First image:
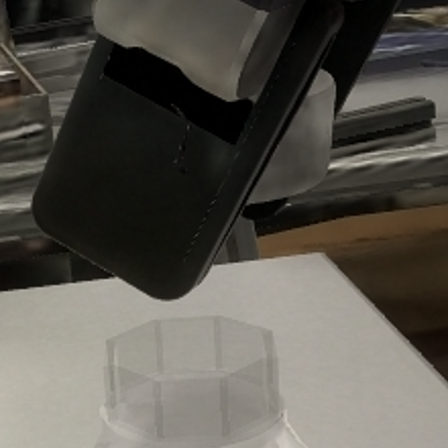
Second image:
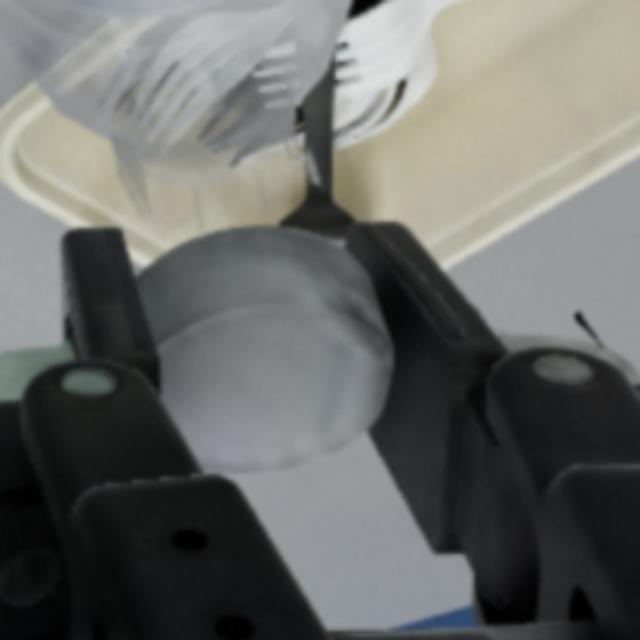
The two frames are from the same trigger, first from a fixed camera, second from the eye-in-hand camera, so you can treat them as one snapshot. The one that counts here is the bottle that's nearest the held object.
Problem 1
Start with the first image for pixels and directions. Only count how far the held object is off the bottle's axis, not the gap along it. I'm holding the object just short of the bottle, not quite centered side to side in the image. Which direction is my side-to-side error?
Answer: Rightward.
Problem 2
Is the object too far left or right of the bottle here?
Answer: right
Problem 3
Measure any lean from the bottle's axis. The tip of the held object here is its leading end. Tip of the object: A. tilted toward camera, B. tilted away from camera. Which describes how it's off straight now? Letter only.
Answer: B
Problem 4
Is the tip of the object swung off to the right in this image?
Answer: No.
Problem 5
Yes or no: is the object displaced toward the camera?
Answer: Yes
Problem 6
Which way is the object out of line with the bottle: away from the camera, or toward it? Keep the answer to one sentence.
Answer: It is out of line toward the camera.
